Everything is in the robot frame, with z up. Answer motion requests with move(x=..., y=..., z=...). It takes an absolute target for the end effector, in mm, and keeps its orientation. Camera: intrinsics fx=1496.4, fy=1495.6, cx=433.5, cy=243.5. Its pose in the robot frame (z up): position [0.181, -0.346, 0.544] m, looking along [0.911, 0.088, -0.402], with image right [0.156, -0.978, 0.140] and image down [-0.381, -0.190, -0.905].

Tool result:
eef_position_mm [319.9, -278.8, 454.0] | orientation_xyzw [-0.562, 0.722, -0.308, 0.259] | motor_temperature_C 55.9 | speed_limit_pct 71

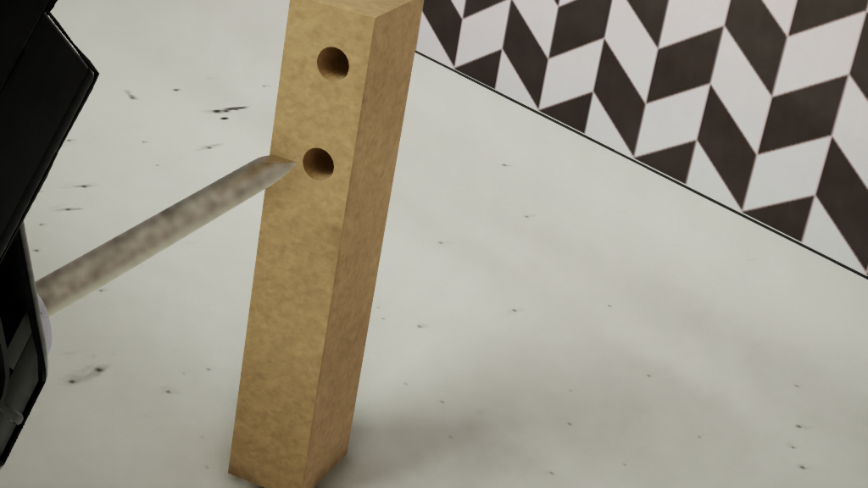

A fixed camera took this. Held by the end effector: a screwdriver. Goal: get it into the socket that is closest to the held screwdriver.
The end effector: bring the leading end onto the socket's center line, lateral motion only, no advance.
move(x=319.9, y=-279.0, z=449.4)

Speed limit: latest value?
71%
